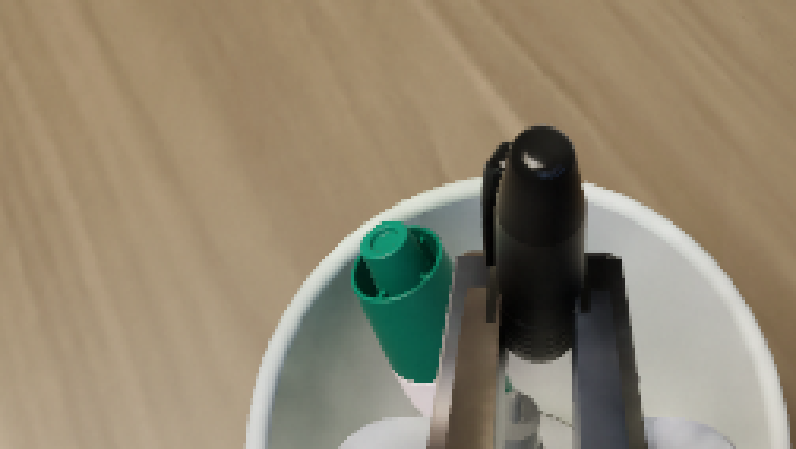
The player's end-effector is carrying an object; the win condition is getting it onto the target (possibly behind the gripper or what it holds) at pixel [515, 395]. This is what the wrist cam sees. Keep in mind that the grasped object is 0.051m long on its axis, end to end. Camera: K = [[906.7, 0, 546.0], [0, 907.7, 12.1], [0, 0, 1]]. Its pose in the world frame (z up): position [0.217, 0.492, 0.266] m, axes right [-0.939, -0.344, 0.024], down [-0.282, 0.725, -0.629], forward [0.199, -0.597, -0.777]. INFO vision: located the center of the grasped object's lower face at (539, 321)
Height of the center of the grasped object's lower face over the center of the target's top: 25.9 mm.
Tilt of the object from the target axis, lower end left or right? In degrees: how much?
0.8° right

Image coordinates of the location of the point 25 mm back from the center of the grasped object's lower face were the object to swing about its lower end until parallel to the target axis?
(542, 250)

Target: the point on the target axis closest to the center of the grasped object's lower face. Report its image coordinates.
(514, 342)

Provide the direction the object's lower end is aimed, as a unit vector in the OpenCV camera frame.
[-0.01, 0.63, 0.77]

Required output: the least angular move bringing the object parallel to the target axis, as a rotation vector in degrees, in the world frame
[0, -1, 0]

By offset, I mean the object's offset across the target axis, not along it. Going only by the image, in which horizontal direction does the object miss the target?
Rightward

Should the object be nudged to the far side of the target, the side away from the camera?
No

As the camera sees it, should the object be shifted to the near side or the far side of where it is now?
the near side

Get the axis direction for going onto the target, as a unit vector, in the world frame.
[0.00, 0.00, -1.00]

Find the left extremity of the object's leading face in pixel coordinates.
(498, 321)

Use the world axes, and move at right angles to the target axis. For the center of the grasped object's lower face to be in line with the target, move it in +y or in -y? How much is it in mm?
4.2 mm +y

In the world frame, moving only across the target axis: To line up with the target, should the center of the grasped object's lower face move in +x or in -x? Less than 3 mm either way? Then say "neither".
neither

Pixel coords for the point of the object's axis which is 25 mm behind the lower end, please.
(539, 249)

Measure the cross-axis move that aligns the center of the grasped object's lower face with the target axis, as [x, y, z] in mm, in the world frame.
[2.3, 4.2, 0.0]
